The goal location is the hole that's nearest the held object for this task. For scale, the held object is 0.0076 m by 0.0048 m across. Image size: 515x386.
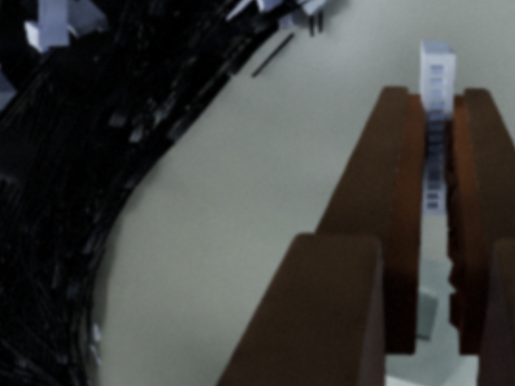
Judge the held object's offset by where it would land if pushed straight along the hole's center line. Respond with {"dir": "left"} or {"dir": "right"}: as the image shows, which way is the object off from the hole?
{"dir": "right"}
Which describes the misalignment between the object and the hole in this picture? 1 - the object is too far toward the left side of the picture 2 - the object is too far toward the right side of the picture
2
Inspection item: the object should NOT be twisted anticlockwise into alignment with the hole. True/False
True
